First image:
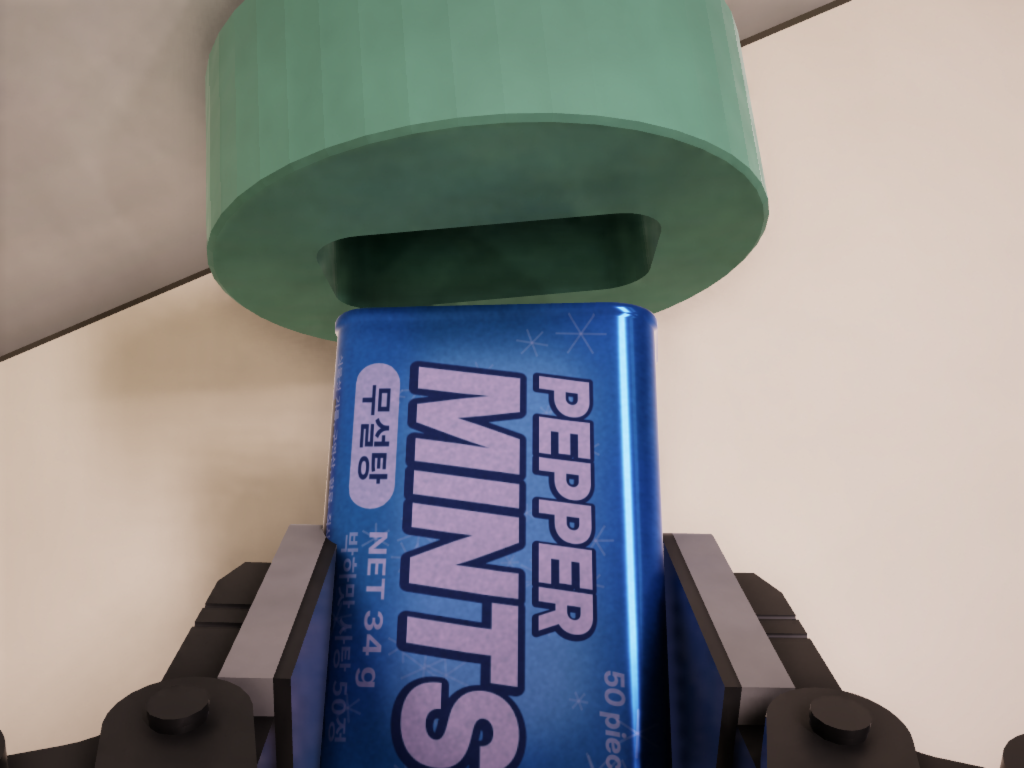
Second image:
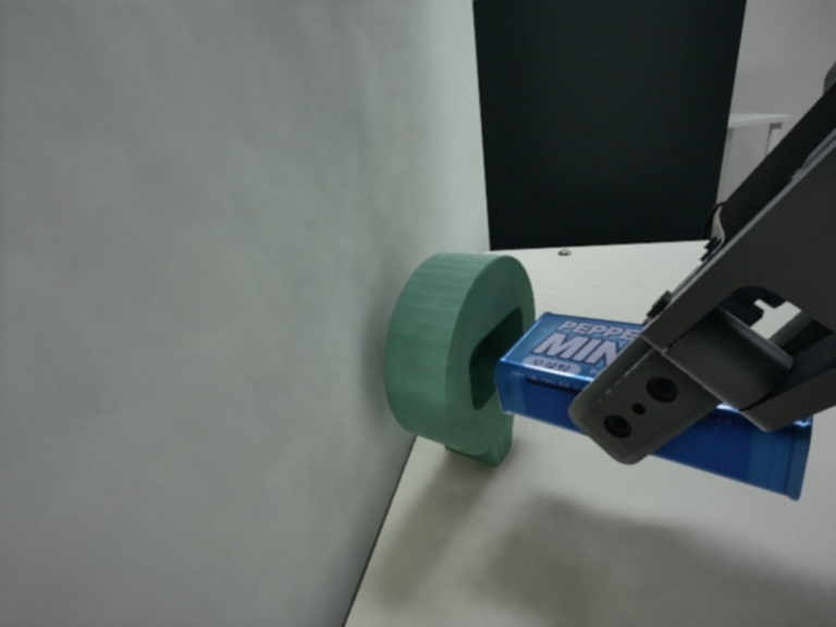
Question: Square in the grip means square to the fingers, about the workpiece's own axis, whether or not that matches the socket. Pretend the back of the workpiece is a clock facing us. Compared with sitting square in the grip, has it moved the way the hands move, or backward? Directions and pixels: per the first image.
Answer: It has moved backward, 9°.
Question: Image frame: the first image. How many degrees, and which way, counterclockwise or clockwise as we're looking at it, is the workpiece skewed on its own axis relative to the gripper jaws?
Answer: 9 degrees counterclockwise
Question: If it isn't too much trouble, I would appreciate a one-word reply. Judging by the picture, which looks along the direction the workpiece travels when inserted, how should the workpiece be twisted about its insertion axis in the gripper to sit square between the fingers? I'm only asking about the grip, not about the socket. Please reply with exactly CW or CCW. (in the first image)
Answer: CW
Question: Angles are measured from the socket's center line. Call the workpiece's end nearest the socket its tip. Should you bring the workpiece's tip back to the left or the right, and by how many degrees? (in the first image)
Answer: The left, 7°
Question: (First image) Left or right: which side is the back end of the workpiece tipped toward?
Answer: Left
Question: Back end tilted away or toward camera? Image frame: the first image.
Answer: toward
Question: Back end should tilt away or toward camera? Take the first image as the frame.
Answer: away
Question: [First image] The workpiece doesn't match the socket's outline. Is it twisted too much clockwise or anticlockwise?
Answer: anticlockwise
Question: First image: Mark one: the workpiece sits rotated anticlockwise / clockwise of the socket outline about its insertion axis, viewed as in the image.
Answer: anticlockwise
